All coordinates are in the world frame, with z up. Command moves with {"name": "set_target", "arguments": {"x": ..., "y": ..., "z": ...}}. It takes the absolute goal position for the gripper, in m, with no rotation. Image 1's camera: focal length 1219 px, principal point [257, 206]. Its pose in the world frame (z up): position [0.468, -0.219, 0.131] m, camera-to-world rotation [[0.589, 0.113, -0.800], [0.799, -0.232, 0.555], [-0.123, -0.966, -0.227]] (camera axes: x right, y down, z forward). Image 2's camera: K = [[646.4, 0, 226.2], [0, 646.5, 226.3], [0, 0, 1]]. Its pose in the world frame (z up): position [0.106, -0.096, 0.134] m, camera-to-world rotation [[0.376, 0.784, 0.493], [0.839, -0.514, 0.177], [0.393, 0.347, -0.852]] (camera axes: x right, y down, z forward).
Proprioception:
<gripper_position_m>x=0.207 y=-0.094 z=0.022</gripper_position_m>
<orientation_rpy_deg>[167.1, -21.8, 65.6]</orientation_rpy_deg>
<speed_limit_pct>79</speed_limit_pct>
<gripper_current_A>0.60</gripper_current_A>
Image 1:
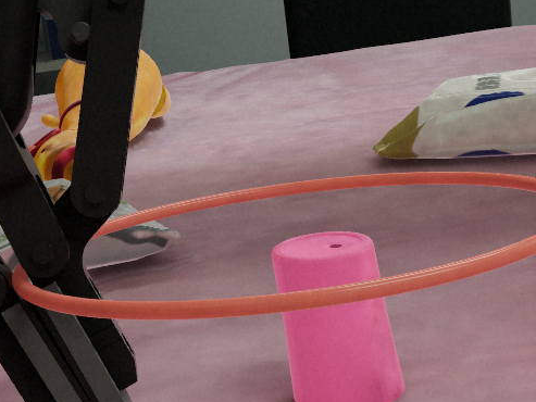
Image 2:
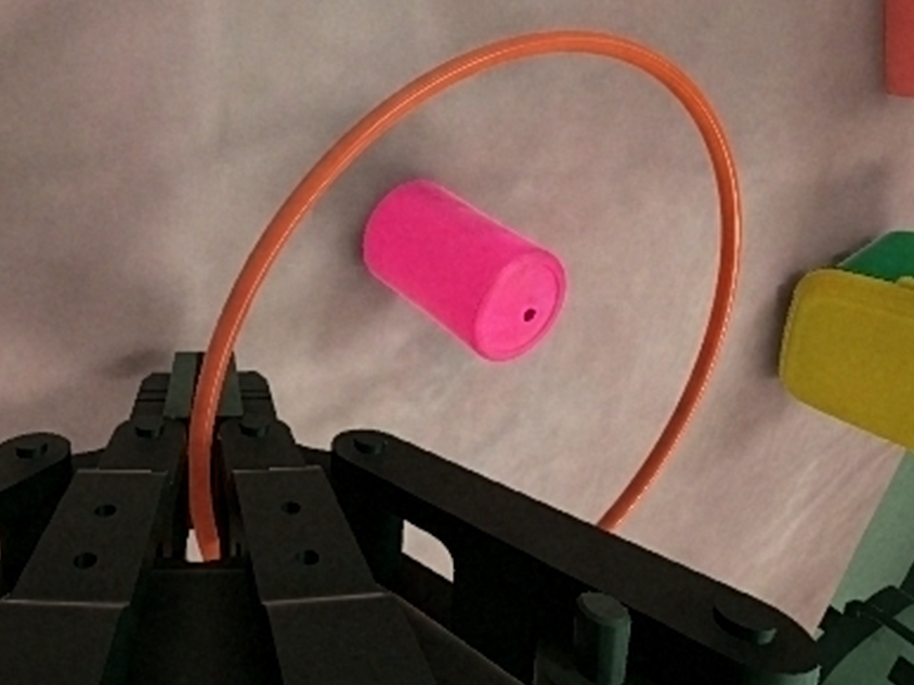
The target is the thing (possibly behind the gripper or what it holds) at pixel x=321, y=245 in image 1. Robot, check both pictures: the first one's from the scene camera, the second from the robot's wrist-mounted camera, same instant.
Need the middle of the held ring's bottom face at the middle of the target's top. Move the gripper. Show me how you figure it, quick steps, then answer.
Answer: Now at x=0.207 y=-0.094 z=0.022
Move by x=-0.007 y=0.014 z=-0.006
x: 0.207 - 0.007 = 0.200
y: -0.094 + 0.014 = -0.080
z: 0.022 - 0.006 = 0.016
Answer: {"name": "set_target", "arguments": {"x": 0.200, "y": -0.080, "z": 0.016}}
